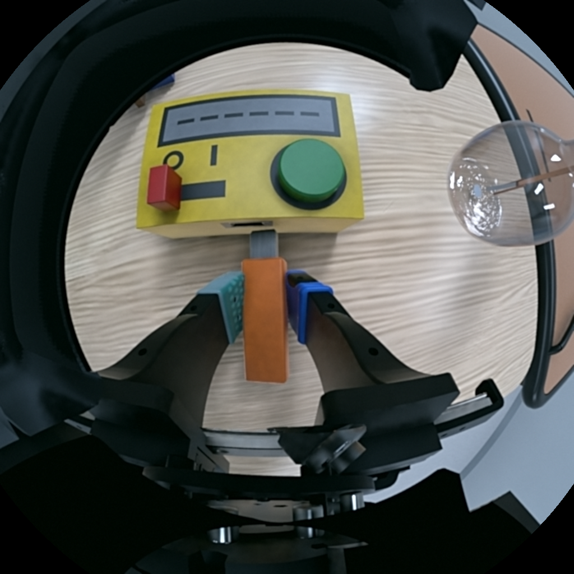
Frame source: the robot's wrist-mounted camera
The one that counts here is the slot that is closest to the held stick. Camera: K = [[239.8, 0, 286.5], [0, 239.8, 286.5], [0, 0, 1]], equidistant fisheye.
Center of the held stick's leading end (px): [264, 230]
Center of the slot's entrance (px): [247, 224]
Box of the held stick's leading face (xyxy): [249, 228, 278, 233]
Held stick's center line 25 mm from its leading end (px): [264, 282]
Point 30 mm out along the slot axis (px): [249, 287]
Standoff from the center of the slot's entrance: 0.30 cm
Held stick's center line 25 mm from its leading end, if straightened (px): [265, 282]
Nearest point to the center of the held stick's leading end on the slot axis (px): [247, 230]
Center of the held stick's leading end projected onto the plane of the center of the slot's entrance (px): [264, 224]

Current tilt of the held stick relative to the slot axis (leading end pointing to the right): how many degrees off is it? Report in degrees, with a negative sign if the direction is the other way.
1

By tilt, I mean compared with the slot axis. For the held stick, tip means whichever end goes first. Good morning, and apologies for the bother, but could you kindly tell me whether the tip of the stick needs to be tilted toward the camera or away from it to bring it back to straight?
Toward

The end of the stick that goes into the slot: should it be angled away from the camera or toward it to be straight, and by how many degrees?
Toward the camera, 7°

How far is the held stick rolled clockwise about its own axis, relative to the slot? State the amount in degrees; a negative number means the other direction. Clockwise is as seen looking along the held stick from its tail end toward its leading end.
-14

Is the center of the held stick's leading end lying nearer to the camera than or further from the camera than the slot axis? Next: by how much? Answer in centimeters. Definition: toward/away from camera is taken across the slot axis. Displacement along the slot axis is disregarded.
Can't tell exactly from this view: somewhere between 0.20 cm nearer and 0.90 cm further. I'd look again from closer, or from another side.
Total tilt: 7°
